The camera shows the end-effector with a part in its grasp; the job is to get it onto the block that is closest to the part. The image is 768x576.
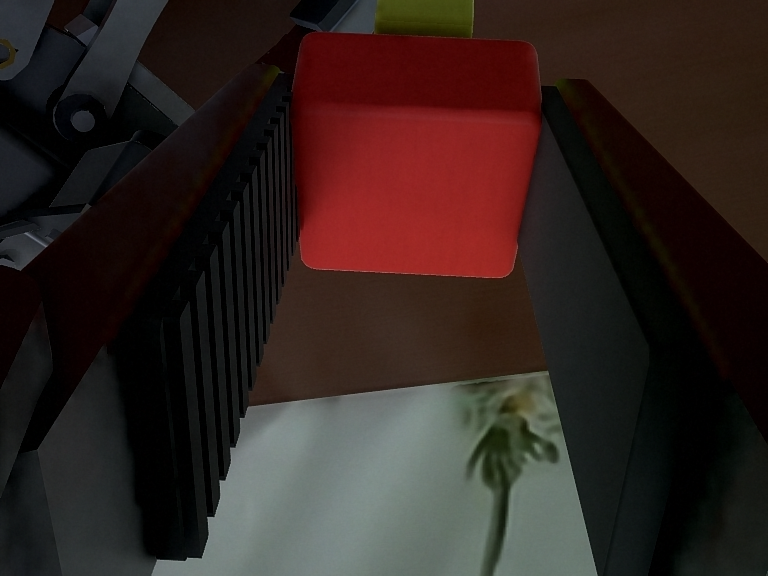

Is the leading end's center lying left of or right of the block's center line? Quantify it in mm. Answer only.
left, 0.5 mm
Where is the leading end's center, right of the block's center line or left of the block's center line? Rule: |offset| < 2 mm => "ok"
ok
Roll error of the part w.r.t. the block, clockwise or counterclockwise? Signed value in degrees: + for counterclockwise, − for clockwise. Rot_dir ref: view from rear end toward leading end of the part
0
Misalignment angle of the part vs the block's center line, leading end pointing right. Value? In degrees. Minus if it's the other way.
-1
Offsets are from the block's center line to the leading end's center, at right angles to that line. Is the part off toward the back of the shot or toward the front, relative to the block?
Toward the front
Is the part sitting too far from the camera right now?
No
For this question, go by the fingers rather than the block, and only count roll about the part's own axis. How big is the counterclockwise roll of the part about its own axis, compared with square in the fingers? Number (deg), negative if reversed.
0
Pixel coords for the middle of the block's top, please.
(418, 107)
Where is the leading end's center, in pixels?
(413, 123)
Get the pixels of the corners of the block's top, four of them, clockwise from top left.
(373, 19), (474, 25), (457, 180), (372, 175)
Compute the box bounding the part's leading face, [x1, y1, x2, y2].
[299, 26, 539, 204]
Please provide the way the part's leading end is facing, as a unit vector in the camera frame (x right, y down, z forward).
[0.05, -0.79, 0.62]
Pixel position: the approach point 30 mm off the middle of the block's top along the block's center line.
(407, 264)
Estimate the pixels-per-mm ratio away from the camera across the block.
5.5
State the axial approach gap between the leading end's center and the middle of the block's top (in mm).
6.7 mm
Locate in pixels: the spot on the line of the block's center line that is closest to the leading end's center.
(416, 138)
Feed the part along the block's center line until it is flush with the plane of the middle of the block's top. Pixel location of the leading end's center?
(416, 93)
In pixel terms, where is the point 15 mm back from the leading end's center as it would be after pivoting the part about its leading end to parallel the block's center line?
(408, 201)
